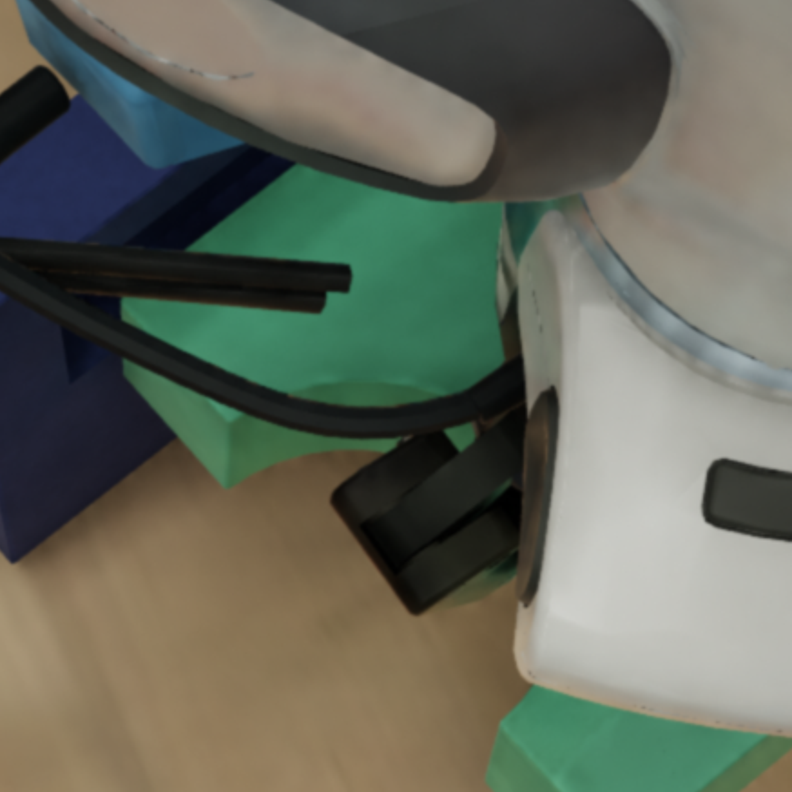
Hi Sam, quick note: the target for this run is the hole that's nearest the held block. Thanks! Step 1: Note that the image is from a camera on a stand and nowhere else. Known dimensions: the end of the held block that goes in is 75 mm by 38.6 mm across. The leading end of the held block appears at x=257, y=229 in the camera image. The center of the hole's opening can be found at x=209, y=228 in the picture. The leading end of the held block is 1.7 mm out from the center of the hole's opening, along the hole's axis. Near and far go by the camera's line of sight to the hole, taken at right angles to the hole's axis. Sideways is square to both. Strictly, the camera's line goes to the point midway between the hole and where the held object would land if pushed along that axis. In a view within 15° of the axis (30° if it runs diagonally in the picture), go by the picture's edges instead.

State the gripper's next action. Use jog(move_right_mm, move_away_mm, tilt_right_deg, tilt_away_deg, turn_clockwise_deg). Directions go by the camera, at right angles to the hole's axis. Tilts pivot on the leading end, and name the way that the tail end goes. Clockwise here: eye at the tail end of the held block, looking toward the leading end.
jog(-6.9, -14.4, 1, -2, 0)
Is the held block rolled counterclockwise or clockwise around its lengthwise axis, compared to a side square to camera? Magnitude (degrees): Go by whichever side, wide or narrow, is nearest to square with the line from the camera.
Clockwise, 18°
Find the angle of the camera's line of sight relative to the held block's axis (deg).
71°
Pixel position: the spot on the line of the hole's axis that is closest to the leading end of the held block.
x=215, y=234
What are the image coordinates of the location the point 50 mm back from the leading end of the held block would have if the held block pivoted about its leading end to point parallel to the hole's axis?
x=416, y=394
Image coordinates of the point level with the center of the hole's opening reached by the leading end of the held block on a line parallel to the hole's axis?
x=251, y=223
